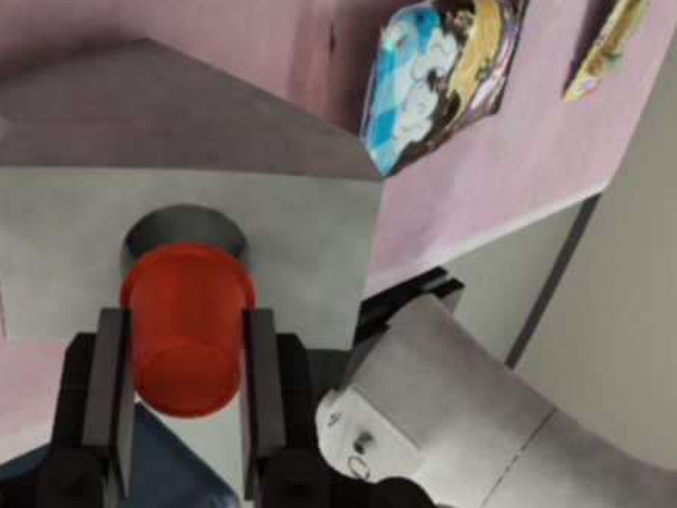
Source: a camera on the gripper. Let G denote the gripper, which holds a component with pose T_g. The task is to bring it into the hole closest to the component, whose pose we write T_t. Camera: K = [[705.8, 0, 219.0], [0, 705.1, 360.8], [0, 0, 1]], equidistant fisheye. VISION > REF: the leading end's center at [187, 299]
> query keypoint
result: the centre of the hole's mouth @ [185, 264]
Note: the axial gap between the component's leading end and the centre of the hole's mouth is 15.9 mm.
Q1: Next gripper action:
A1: It's lined up and straight, so push it straight in.

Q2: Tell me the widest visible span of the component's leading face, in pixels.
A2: 135 px

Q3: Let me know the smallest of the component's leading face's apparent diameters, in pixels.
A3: 111 px

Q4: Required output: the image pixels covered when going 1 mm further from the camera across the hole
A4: 3.5

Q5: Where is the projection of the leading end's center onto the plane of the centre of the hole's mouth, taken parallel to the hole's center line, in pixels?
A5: [187, 264]

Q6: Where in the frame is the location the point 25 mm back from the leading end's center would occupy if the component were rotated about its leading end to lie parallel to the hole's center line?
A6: [186, 366]
